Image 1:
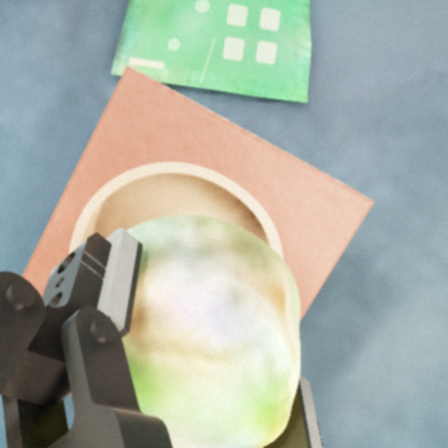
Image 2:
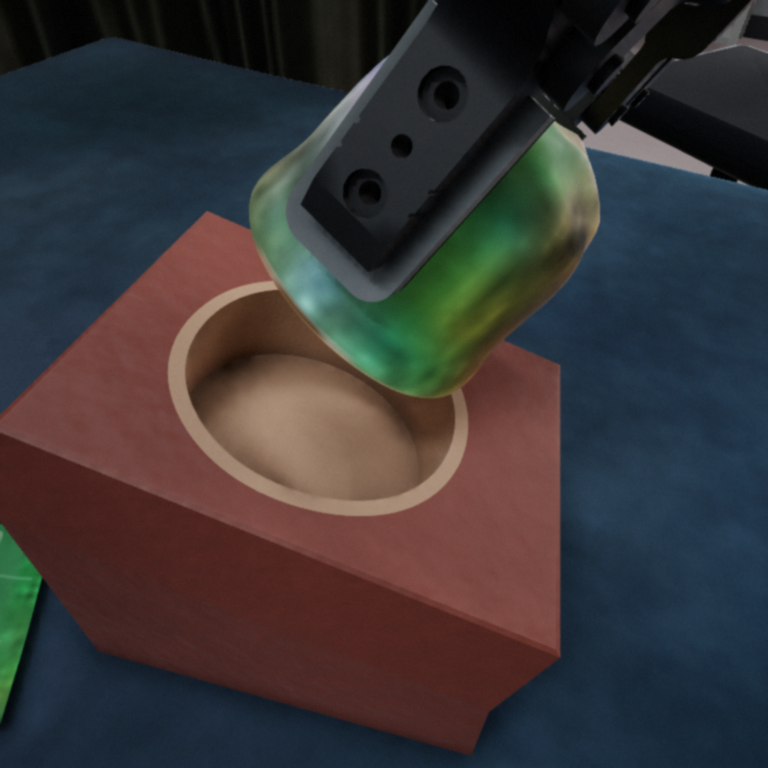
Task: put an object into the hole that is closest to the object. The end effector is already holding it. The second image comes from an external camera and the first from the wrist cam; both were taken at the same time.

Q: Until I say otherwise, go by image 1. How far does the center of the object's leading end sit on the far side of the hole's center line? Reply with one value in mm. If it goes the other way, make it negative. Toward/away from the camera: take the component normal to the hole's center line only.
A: 1
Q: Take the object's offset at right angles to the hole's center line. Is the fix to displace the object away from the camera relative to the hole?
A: No
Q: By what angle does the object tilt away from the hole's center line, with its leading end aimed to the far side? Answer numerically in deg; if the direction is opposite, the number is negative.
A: -23
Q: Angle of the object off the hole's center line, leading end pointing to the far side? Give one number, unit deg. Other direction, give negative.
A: -23
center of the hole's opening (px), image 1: (174, 268)
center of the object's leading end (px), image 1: (193, 294)
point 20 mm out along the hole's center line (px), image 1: (170, 285)
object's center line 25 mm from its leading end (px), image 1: (186, 355)
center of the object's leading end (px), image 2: (360, 288)
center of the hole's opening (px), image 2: (328, 380)
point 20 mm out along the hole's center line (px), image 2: (355, 316)
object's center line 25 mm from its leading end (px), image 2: (443, 207)
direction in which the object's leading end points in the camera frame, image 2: [-0.67, 0.58, 0.46]
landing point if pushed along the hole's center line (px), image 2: (331, 360)
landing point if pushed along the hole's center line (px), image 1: (195, 274)
